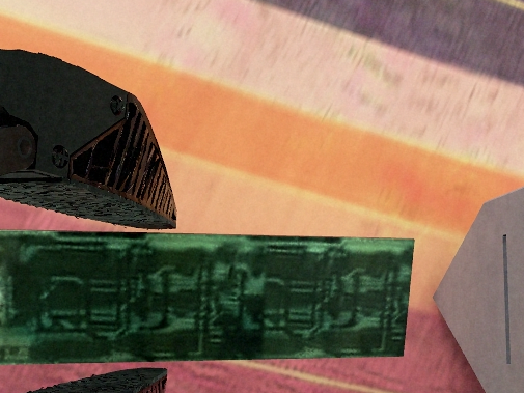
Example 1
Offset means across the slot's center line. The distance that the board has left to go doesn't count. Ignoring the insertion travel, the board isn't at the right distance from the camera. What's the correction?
Bring it closer to the camera.
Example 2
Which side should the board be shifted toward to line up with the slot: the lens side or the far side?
the lens side
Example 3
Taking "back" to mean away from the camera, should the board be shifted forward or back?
forward
